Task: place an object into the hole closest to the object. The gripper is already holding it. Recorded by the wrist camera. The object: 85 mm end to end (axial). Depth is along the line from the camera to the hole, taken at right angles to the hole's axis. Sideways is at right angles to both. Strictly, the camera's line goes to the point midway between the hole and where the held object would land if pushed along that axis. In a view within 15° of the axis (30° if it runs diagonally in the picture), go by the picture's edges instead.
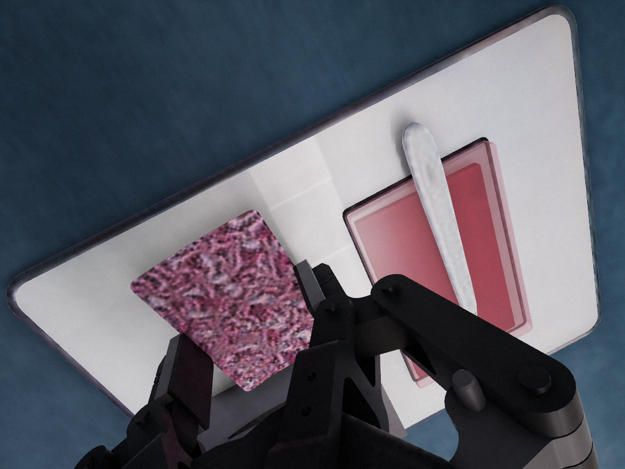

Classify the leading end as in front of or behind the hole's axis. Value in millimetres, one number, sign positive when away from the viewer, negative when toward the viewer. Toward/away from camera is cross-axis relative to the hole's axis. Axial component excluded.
0.5
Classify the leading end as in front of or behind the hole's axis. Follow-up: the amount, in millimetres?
0.5 mm behind
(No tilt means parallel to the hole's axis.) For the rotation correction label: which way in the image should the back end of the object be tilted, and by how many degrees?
Right, 6°
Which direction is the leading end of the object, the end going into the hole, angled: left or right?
right
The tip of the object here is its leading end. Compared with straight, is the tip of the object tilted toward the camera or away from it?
The tip is tilted 6° away from the camera.
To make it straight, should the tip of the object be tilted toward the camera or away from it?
The tip should be tilted 6° toward the camera.
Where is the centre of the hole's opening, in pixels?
[278, 408]
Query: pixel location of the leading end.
[294, 363]
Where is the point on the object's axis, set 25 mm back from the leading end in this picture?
[270, 335]
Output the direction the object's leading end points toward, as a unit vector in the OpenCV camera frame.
[0.43, 0.71, 0.56]
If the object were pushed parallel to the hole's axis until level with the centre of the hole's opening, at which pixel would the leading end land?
[307, 383]
